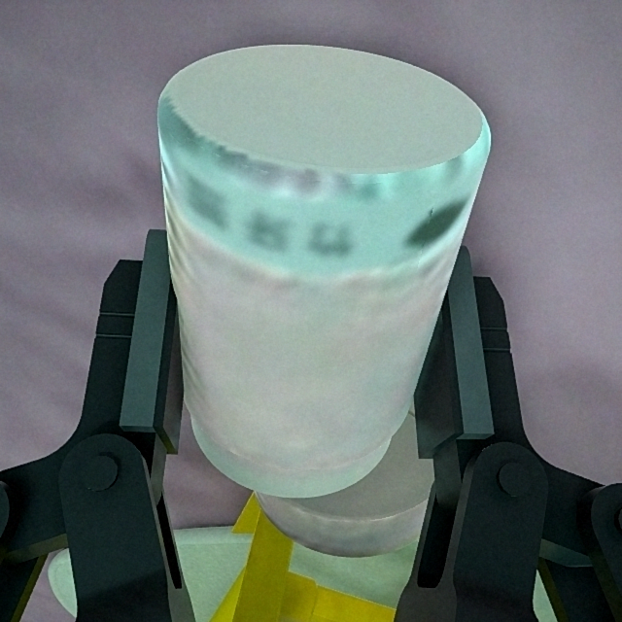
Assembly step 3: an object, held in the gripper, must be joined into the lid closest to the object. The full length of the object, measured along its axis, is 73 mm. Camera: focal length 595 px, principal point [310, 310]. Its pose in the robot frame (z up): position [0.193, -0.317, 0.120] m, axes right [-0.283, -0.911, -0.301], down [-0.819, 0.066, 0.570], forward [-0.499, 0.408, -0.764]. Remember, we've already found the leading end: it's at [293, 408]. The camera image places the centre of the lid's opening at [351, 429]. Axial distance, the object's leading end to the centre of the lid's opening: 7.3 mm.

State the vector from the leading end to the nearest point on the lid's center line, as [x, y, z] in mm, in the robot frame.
[-3.2, -12.4, -3.5]
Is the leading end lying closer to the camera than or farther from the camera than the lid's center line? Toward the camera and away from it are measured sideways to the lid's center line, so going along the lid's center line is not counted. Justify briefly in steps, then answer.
Leading end at [293, 408], lid at [351, 429]
Gap along the axis ≈ 7.3 mm
Pushed straight in, it lands at [295, 429]
Its miss has a component of 2.6 px farther from the camera
Scale that way ≈ 3.16 px/mm
Offset = 2.6 / 3.16 = 0.8 mm
=> Farther
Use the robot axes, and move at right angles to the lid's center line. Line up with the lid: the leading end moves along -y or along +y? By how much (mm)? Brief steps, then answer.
Move right ≈ 13.2 mm, along [-0.24, -0.92, -0.32]
Move farther from the camera ≈ -0.8 mm, along [0.08, 0.31, -0.95]
y: 13.2 × -0.92 + -0.8 × 0.31 = -12.4 mm
=> 12.4 mm -y
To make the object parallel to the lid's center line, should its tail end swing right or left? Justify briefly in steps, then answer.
Leading end at [293, 408]
50 mm back along its center line: [313, 225]
If it were straight, that would be at [276, 211]
The difference has a component of 37.1 px right
At about 5.61 px/mm, that's 37.1 / 5.61 = 6.6 mm
Its tail end leans asin(6.6 / 50) = 8° that way, so its leading end points left
=> Left
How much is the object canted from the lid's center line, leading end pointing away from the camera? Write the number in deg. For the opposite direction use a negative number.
6
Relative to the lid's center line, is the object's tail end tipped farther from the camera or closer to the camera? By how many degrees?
6° closer
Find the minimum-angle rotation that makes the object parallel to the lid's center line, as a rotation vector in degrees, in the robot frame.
[1, 3, 9]
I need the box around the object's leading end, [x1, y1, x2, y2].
[191, 337, 393, 498]
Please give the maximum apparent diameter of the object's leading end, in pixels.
203
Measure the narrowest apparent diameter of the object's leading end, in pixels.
159
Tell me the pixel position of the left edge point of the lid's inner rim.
[251, 434]
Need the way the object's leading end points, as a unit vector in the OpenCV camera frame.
[-0.09, 0.75, 0.66]
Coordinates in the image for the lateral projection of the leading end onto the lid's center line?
[351, 407]
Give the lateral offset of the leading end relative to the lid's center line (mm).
13.3
